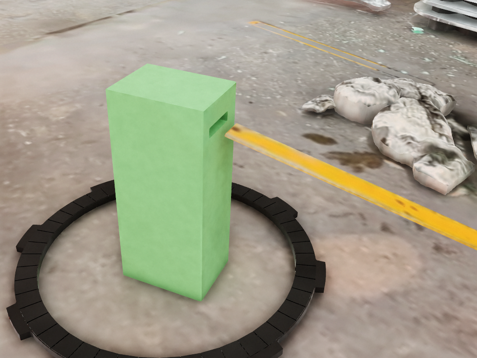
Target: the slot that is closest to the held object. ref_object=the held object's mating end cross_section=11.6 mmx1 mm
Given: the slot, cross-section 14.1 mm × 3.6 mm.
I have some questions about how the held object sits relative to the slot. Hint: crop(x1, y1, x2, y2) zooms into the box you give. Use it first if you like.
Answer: crop(190, 50, 370, 230)
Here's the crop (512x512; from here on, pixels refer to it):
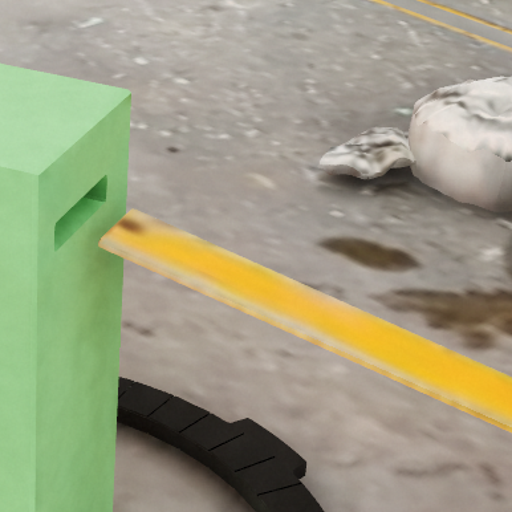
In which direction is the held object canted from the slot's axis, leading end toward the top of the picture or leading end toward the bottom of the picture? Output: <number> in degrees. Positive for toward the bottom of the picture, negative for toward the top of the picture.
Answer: -10.6
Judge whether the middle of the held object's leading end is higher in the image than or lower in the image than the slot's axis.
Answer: lower
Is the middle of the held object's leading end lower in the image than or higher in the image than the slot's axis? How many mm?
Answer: lower, 0.7 mm
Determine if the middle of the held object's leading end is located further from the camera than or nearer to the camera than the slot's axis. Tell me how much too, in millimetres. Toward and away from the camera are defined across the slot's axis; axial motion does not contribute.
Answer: further, 3.5 mm
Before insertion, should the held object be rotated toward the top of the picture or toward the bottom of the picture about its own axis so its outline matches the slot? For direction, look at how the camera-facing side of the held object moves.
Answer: down
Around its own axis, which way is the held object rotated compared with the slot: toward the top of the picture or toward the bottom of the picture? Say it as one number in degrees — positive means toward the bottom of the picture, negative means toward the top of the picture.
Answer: -7.3
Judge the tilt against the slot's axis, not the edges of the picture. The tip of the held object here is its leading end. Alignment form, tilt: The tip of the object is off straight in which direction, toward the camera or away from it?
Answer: The tip is off straight by 7.7° toward the camera.
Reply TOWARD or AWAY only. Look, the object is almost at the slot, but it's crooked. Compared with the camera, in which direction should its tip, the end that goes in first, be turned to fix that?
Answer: AWAY
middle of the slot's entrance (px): (81, 212)
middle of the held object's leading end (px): (114, 226)
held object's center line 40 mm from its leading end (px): (444, 372)
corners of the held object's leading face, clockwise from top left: (98, 238), (132, 206), (129, 214), (95, 246)
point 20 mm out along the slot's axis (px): (251, 251)
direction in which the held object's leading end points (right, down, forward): [-0.90, -0.41, 0.15]
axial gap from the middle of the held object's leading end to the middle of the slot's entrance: 2.9 mm
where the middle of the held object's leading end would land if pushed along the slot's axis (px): (90, 220)
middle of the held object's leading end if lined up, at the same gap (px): (105, 217)
